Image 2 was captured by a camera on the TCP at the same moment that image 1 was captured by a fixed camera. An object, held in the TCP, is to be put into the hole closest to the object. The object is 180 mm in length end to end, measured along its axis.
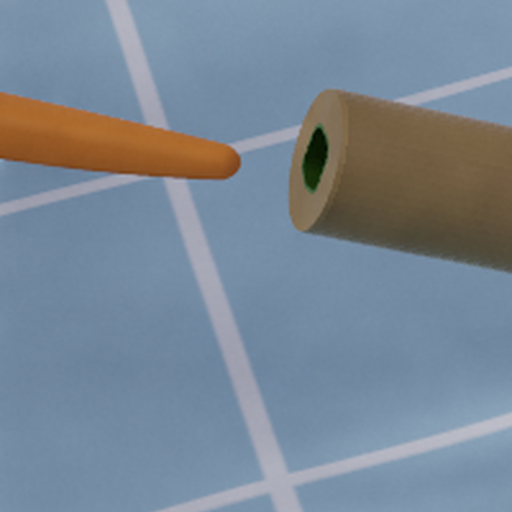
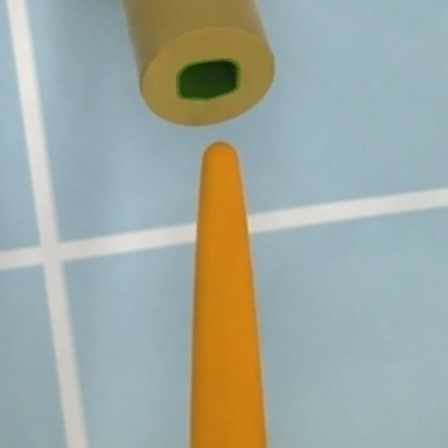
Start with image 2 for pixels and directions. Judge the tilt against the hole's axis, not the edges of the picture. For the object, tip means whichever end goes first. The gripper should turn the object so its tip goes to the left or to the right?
So the tip goes to the left.
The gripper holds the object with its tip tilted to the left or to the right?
The tip is tilted to the right.
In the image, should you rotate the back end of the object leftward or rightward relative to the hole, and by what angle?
Rightward, 11°
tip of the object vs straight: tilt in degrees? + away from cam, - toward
-4°
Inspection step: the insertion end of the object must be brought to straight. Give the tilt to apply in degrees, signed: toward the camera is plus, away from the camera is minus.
-4°
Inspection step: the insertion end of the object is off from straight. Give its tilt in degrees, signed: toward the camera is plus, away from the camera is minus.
4°
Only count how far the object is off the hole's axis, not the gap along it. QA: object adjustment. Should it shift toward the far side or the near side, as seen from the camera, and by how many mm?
Near side, 2.5 mm
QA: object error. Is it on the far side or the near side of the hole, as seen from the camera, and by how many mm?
Far side, 2.5 mm
